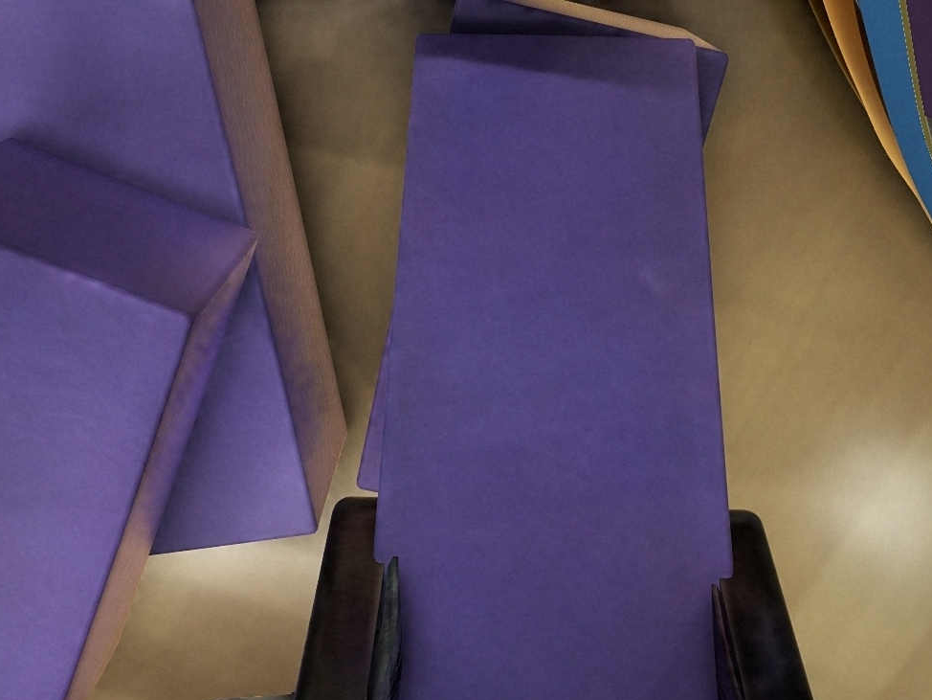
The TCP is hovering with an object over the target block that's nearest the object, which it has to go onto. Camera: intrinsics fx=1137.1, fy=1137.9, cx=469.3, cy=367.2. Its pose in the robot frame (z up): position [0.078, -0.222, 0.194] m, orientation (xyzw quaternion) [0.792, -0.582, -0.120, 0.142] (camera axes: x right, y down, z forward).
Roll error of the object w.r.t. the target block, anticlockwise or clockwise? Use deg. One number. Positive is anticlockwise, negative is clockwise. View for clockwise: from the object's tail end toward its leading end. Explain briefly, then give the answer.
Across its leading end, its midline runs from [413, 311] to [672, 319]
Matched to the target block, that would run from [416, 287] to [668, 343]
So it's rolled about 11° anticlockwise
=> 11
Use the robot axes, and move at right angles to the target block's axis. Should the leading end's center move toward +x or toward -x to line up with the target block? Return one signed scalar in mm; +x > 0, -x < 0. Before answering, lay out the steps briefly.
Move to the right ≈ -1.6 mm, along [0.40, -0.92, 0.00]
Move further from the camera ≈ -2.2 mm, along [-0.92, -0.40, 0.00]
x: -1.6 × 0.4 + -2.2 × -0.92 = 1.4 mm
=> 1.4
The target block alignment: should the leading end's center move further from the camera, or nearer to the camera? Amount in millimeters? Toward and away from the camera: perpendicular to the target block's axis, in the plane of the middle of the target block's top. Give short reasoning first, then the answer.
Leading end at [542, 315], target block at [529, 288]
Gap along the axis ≈ 5.9 mm
Pushed straight on, it lands at [541, 302]
Its miss has a component of 14.6 px further from the camera
Scale that way ≈ 6.61 px/mm
Offset = 14.6 / 6.61 = 2.2 mm
=> 2.2 mm nearer
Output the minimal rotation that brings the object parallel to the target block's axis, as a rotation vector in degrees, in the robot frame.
[2, -4, 0]
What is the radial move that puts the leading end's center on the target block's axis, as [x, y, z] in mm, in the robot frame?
[1.4, 2.4, 0.0]
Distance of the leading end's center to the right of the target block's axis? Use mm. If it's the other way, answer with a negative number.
1.6
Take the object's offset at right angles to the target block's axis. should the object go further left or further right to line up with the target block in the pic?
further left
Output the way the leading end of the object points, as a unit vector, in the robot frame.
[-0.08, -0.03, -1.00]
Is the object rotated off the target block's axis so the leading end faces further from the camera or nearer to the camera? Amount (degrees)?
5° further
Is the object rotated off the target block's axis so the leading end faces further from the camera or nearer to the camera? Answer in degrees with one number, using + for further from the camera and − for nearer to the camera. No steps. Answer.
5
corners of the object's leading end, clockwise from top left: [415, 32], [694, 38], [654, 564], [411, 556]
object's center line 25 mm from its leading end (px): [549, 366]
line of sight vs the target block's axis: 18°
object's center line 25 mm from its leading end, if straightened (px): [550, 383]
